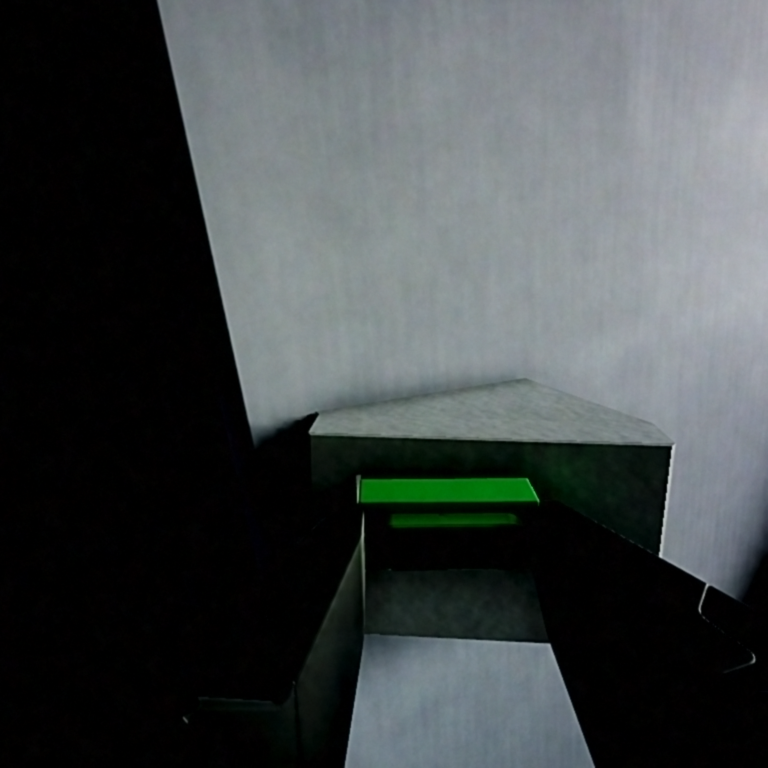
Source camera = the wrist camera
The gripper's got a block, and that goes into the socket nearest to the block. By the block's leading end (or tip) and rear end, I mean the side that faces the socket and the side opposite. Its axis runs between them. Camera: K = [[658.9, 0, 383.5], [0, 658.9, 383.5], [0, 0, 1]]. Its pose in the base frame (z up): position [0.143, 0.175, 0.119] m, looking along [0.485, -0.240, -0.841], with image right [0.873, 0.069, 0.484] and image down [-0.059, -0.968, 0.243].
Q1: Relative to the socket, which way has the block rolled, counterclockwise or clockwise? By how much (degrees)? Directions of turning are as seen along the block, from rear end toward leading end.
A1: Counterclockwise, 0.5°
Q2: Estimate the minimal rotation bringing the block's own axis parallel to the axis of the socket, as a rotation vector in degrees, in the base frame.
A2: [-5, -5, -3]
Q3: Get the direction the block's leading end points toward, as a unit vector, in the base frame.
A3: [0.47, 0.09, -0.88]
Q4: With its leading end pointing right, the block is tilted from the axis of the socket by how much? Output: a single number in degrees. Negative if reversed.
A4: -4.4
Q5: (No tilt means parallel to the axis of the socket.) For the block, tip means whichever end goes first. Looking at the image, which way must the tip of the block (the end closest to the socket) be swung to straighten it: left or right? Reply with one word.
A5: right
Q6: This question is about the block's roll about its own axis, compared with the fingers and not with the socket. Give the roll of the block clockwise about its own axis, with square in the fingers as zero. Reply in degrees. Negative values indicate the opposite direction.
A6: 0.5
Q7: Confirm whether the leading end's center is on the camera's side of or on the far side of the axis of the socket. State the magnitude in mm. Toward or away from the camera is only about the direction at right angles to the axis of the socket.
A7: Camera's side, 5 mm
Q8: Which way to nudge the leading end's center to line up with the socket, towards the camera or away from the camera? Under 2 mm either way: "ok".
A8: Away
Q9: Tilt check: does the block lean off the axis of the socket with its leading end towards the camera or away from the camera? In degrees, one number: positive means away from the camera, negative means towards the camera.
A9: -6.1
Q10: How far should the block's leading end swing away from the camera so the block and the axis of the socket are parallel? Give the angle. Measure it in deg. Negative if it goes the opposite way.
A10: 6.1
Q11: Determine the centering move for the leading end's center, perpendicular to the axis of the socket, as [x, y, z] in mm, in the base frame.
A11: [0.7, -5.3, 0.5]
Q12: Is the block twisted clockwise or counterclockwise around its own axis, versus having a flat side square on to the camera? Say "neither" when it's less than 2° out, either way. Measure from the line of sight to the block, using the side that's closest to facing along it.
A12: Clockwise
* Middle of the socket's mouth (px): (445, 521)
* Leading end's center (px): (444, 510)
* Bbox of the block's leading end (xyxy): [359, 476, 530, 542]
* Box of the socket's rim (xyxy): [356, 474, 540, 568]
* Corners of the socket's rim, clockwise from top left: (356, 474), (540, 481), (534, 568), (356, 560)
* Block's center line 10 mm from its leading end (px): (450, 542)
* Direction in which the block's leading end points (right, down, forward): [-0.01, -0.33, 0.94]
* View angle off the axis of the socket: 25.4°
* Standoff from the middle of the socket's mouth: 7 mm
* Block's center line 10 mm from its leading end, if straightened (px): (445, 536)
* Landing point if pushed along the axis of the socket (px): (443, 494)
